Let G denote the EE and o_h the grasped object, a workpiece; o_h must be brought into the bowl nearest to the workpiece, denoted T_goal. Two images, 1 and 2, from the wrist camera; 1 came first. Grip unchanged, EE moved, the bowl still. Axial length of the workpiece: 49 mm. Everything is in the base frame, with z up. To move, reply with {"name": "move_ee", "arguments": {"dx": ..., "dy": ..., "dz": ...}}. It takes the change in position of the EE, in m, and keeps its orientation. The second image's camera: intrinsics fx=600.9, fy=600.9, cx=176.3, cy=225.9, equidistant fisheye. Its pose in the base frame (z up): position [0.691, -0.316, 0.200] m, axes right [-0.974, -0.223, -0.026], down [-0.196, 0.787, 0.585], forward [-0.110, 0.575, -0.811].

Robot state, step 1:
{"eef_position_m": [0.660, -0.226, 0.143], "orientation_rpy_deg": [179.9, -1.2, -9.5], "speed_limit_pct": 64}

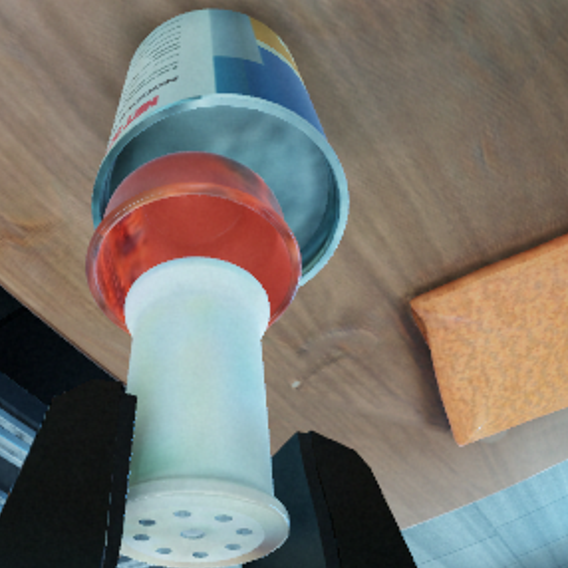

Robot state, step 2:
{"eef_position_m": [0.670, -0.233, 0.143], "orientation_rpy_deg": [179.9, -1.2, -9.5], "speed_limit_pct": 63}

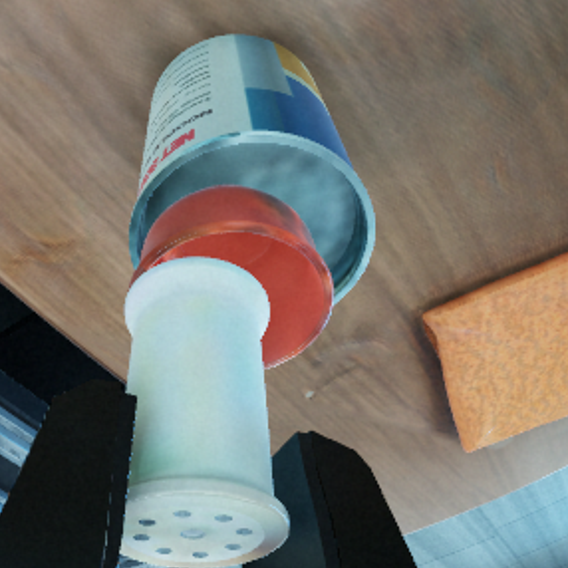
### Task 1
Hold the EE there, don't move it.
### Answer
{"name": "move_ee", "arguments": {"dx": 0.000, "dy": 0.000, "dz": 0.000}}
